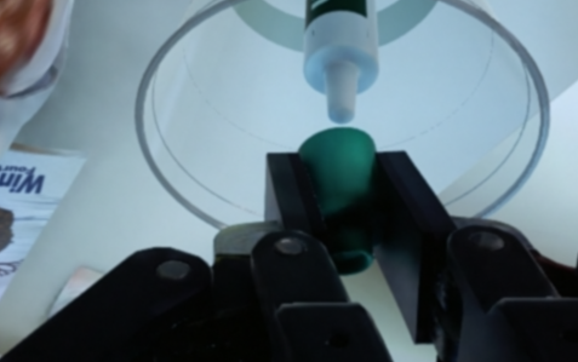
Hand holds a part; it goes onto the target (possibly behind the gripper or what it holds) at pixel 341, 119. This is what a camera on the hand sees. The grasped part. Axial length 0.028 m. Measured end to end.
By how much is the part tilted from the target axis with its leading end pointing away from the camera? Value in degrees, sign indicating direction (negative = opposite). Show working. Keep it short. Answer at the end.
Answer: If it were straight, the part would be seen about 49° from end-on
It's seen about 52° from end-on
Its back end leans 52 - 49 = 3° away from the camera, so its leading end points towards the camera
Answer: -3
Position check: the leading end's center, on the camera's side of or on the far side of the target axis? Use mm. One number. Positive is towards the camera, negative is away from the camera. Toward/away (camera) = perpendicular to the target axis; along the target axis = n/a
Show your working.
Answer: Leading end at [334, 150], target at [341, 119]
Gap along the axis ≈ 8.3 mm
Pushed straight on, it lands at [334, 123]
Its miss has a component of 2.9 px away from the camera
Scale that way ≈ 3.08 px/mm
Offset = 2.9 / 3.08 = 0.9 mm
Answer: -0.9
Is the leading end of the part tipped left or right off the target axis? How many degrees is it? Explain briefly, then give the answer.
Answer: Leading end at [334, 150]
20 mm back along its center line: [343, 230]
If it were straight, that would be at [335, 226]
The difference has a component of 8.2 px right
At about 5.09 px/mm, that's 8.2 / 5.09 = 1.6 mm
Its back end leans asin(1.6 / 20) = 5° that way, so its leading end points left
Answer: left, 5°
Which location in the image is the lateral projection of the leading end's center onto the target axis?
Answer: [342, 147]
